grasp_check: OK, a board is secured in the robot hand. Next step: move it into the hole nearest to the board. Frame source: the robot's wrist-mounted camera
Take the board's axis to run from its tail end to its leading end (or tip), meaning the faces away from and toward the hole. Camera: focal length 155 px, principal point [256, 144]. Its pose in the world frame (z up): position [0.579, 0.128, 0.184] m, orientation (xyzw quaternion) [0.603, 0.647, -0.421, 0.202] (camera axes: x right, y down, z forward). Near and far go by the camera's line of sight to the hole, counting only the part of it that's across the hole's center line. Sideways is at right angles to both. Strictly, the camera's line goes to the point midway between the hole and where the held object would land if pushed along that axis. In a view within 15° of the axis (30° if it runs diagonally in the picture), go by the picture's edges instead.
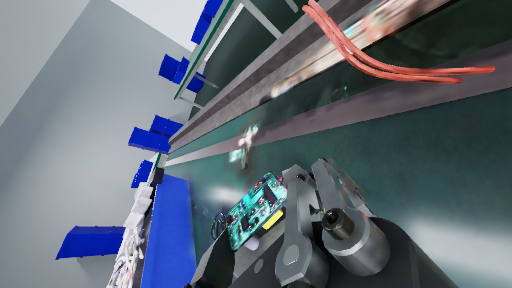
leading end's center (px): [270, 217]
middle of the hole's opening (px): [266, 216]
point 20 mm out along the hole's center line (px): [255, 204]
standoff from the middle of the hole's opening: 7.2 mm
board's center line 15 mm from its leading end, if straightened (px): [260, 207]
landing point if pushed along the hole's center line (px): [274, 222]
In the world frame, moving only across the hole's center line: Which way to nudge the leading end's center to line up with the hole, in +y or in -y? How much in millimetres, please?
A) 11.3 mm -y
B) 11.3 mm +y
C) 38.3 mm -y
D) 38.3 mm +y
A
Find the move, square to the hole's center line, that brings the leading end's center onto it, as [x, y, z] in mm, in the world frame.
[-1.5, -11.3, -0.9]
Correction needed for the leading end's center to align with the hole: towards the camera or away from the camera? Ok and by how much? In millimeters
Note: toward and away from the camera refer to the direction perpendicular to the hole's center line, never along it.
11.3 mm away
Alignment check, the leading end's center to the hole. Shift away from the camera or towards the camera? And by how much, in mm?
11.3 mm away
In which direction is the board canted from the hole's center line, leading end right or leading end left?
right
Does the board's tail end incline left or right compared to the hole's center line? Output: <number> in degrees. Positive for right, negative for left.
-8
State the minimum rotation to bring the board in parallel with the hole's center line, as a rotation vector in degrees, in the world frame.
[-2, -8, -1]
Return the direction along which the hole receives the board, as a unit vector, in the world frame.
[0.52, 0.00, -0.86]
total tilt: 8 deg
